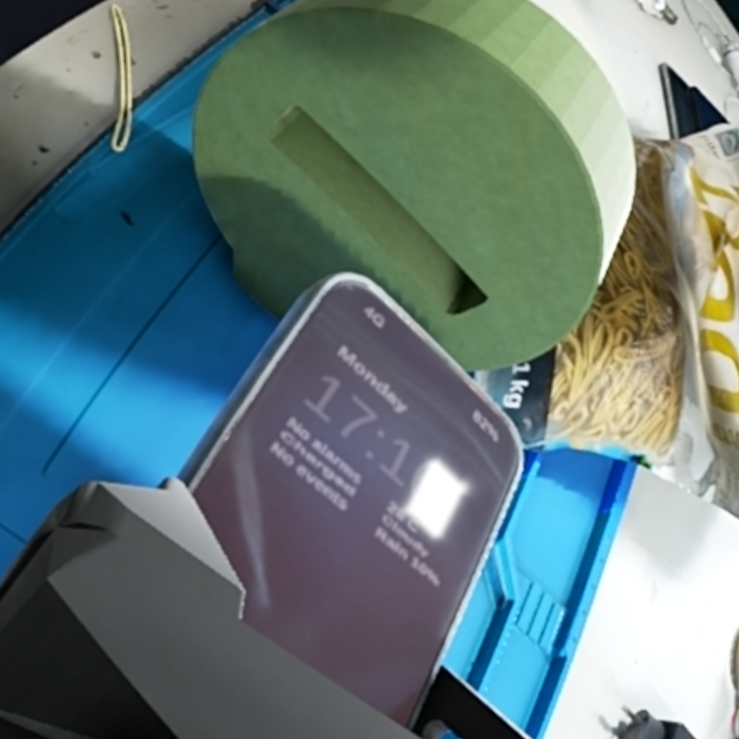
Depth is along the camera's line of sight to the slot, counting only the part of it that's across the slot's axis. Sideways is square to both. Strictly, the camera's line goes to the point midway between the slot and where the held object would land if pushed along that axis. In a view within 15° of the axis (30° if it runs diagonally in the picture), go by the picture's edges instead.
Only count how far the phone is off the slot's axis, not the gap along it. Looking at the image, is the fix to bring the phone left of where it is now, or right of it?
The fix is to bring it left.
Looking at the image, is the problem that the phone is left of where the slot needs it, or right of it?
It's right of it.
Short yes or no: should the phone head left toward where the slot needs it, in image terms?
Yes
